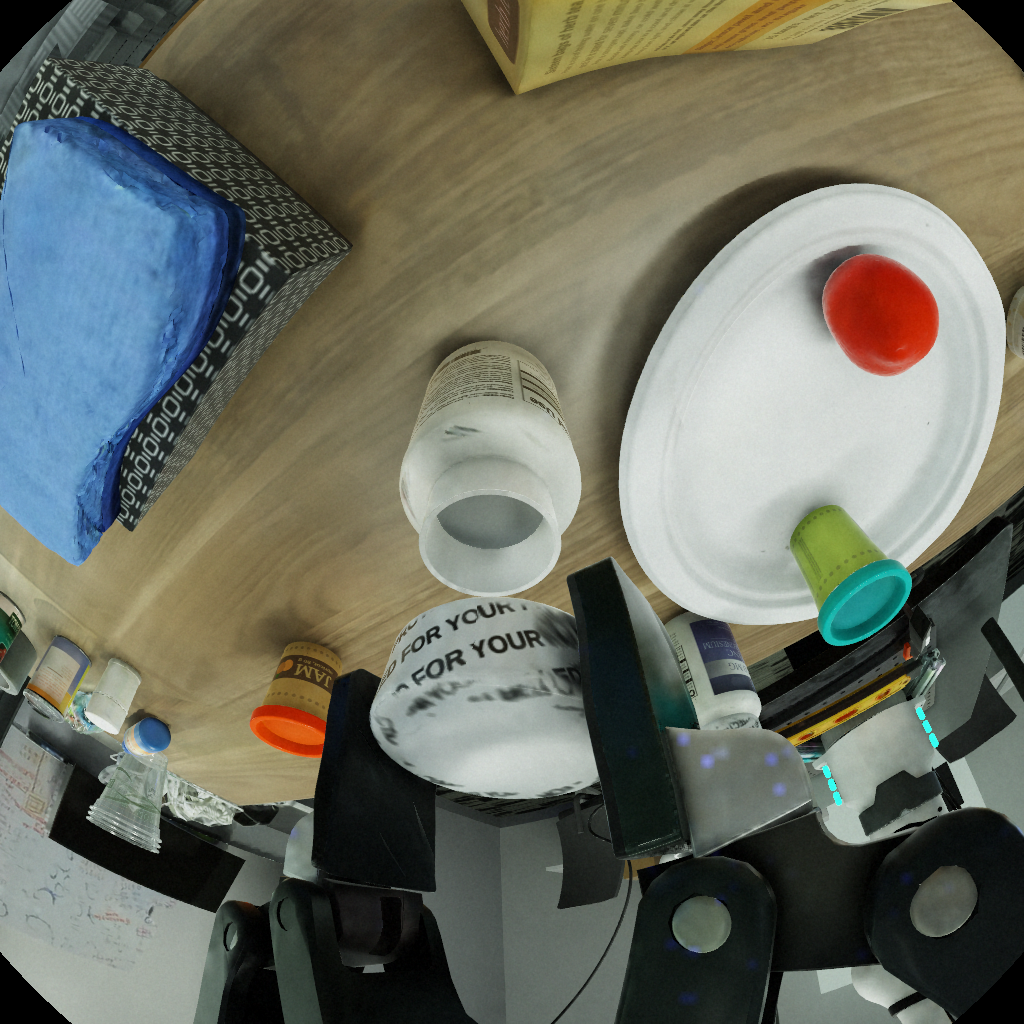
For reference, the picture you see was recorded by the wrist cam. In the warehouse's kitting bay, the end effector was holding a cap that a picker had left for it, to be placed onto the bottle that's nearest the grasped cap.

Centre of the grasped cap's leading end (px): (505,670)
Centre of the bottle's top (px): (490,548)
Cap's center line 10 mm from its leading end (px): (501,718)
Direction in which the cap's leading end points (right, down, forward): [0.06, -0.52, 0.85]
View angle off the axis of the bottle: 41°
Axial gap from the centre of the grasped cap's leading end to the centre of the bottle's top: 29.9 mm
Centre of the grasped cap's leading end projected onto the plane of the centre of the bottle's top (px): (502,554)
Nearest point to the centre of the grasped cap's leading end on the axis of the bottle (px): (490,665)
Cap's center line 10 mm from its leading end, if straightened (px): (507,721)
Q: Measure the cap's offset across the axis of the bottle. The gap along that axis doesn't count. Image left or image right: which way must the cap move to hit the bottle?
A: Image left
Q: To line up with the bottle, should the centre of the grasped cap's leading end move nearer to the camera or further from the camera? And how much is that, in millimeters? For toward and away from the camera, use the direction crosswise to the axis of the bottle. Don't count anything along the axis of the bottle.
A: Nearer, 1.9 mm
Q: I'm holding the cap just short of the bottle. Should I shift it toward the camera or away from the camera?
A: I should shift it toward the camera.
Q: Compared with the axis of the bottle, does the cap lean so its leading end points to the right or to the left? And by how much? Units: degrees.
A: Right, 5°
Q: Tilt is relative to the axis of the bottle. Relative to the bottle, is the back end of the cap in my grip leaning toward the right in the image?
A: No
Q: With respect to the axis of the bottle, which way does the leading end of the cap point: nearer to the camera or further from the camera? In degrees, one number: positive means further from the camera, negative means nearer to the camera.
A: 5
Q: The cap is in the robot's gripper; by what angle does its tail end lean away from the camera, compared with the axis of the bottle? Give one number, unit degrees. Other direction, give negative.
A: -5
